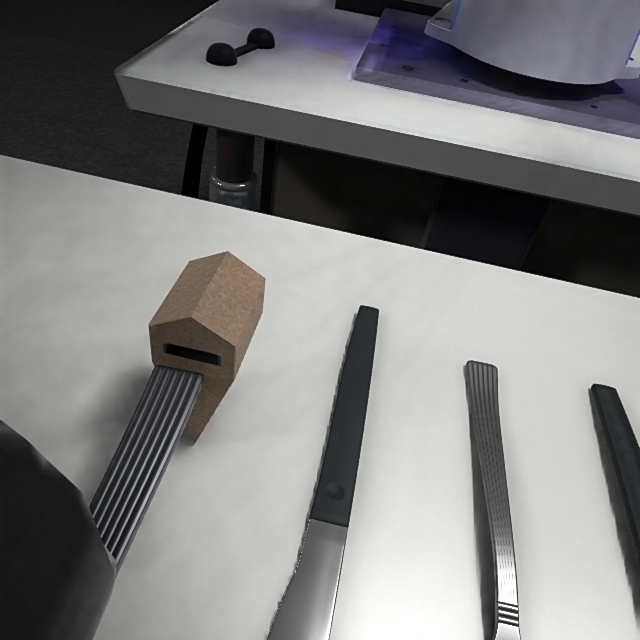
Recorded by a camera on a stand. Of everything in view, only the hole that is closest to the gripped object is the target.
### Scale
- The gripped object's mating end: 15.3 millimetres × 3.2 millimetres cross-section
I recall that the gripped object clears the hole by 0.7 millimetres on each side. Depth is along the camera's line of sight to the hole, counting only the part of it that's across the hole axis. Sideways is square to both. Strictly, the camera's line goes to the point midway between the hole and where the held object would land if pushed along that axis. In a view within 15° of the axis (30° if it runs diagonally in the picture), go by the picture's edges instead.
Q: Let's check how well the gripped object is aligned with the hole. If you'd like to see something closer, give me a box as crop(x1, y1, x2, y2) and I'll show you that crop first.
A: crop(80, 260, 310, 490)
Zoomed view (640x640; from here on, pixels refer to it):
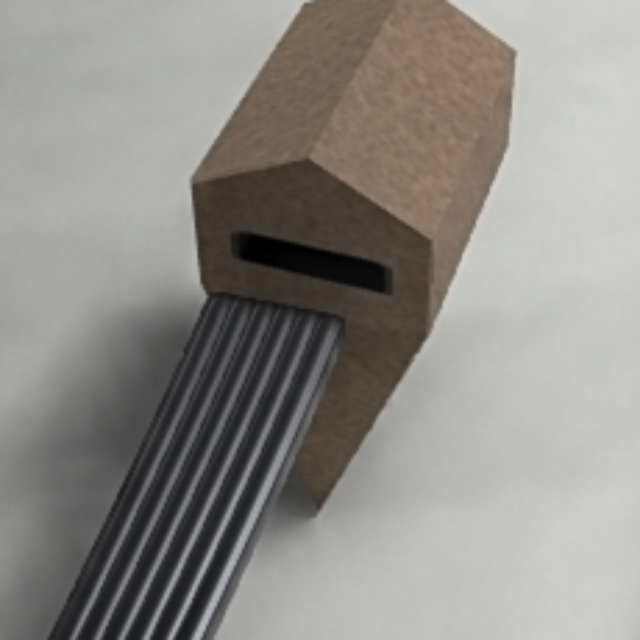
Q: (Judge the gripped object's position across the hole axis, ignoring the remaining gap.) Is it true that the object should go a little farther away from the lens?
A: No
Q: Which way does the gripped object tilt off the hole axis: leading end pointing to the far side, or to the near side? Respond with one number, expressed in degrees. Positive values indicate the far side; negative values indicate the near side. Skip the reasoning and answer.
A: -3
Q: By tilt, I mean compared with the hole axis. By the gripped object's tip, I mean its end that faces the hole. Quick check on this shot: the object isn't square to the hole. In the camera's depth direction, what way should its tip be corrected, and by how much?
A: Away from the camera, 3°
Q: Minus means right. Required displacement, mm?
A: -1 mm
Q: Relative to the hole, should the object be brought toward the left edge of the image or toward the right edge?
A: It should be brought toward the right edge.
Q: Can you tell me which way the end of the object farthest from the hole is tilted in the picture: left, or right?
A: Right
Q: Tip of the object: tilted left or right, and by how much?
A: Left by 2°
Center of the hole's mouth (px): (311,261)
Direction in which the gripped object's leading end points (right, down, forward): [0.17, -0.69, 0.70]
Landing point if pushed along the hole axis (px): (294,279)
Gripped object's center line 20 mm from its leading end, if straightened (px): (205,447)
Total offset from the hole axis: 4 mm
